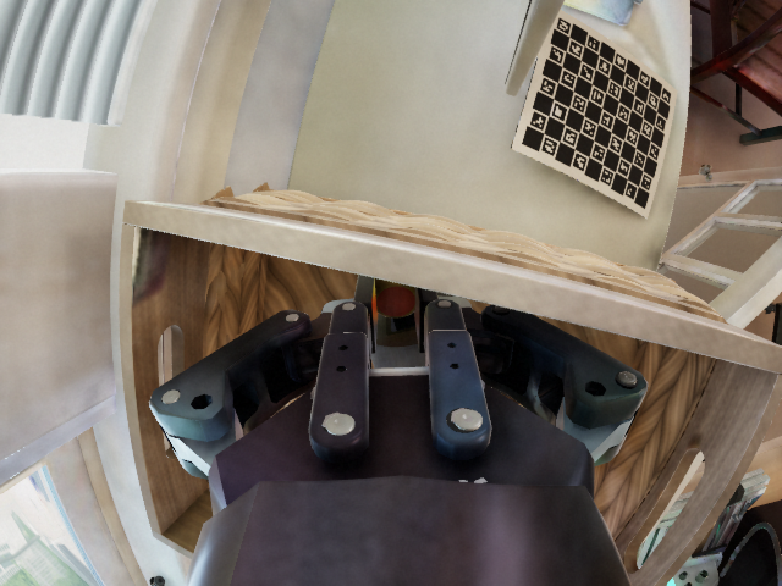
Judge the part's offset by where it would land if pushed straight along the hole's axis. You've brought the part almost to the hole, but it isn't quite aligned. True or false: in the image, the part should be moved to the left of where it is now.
False
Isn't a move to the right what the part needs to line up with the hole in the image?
Yes
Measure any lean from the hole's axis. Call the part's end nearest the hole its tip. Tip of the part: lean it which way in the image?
Right
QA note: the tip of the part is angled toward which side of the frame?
Left
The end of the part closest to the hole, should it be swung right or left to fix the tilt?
It should be swung right.
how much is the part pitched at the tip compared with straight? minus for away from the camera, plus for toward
-14°
